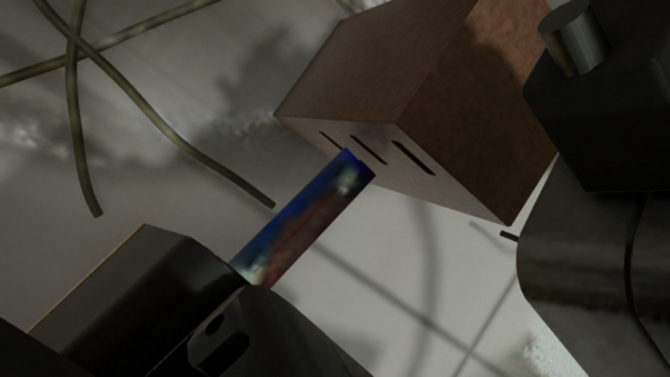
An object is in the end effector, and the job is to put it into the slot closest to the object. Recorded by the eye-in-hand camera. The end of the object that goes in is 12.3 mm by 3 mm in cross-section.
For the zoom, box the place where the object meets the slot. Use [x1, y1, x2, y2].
[230, 50, 500, 320]
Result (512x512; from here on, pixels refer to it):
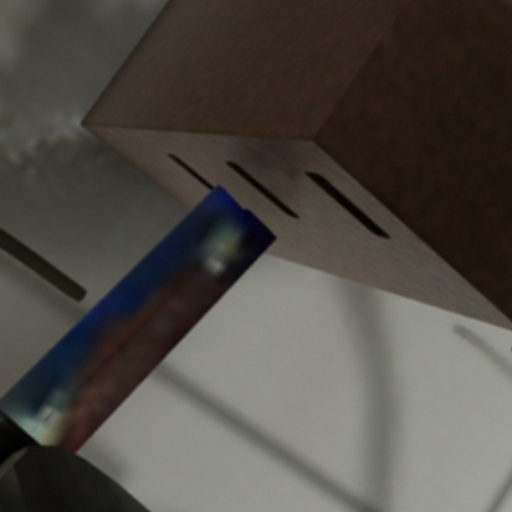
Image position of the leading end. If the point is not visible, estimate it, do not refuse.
(249, 209)
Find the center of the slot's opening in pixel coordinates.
(263, 190)
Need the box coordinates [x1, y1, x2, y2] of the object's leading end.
[220, 181, 277, 238]
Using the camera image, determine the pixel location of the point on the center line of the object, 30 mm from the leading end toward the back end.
(94, 368)
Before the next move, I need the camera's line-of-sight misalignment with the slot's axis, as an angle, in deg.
77.6°
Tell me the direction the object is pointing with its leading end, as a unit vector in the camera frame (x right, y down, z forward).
[0.69, -0.72, 0.08]
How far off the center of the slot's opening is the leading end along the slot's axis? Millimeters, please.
2.9 mm
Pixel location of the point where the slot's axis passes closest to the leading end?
(251, 208)
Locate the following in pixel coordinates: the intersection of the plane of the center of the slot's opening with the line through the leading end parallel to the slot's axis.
(261, 192)
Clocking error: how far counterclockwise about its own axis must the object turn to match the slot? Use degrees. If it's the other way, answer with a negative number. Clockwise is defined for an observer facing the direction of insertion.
-7.9
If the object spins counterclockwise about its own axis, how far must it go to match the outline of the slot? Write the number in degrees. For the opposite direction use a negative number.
-7.9
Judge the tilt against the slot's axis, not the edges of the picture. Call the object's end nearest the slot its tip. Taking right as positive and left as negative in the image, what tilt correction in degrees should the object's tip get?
-9.7°
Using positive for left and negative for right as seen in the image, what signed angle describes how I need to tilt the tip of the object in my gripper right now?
9.7°
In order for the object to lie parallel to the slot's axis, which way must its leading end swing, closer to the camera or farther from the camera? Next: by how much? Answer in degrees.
farther, 1.4°
